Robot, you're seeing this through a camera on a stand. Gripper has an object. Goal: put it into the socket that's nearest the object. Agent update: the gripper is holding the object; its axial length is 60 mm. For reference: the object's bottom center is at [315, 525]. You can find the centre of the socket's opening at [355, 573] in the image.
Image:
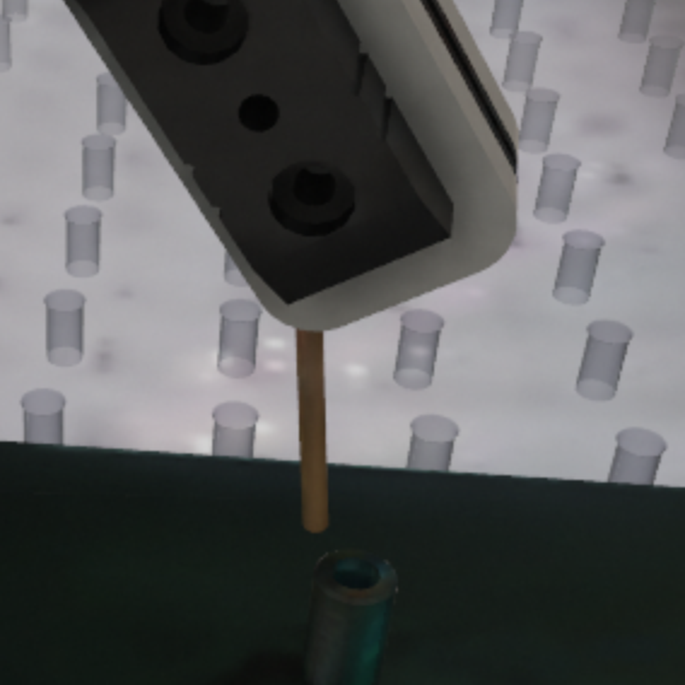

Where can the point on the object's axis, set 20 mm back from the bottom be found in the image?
[310, 356]
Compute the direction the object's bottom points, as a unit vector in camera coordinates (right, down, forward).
[0.15, 0.80, 0.58]
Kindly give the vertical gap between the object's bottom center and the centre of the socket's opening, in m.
0.0015 m
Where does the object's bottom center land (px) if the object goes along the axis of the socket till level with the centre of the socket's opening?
[314, 537]
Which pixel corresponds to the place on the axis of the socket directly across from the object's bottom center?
[357, 561]
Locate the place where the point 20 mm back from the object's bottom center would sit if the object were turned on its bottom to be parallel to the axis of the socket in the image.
[337, 357]
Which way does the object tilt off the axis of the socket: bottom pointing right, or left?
Right
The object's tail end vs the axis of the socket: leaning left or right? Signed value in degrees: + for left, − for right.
7
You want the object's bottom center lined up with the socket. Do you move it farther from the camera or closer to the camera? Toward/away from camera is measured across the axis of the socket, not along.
Closer
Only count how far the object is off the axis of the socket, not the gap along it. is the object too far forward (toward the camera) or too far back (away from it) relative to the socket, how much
too far back, 4.4 mm
